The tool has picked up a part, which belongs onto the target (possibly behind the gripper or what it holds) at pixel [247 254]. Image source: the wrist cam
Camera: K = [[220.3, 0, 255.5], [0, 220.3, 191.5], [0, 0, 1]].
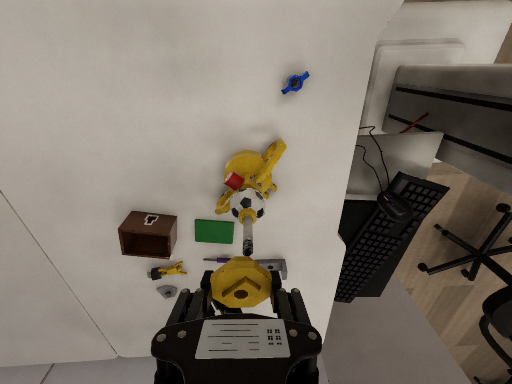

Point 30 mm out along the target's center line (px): [248, 282]
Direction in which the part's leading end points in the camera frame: [-0.04, -0.49, 0.87]
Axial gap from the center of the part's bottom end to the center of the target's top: 12.4 mm
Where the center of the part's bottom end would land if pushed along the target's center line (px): [242, 256]
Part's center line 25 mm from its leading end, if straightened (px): [241, 293]
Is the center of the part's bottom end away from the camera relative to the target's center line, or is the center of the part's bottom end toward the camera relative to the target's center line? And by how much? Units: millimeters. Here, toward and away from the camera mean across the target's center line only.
Away, 3.0 mm
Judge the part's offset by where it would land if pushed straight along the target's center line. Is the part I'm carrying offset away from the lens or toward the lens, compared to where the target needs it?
It's offset away from the lens.
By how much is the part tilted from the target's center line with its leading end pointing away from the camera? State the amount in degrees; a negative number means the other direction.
1
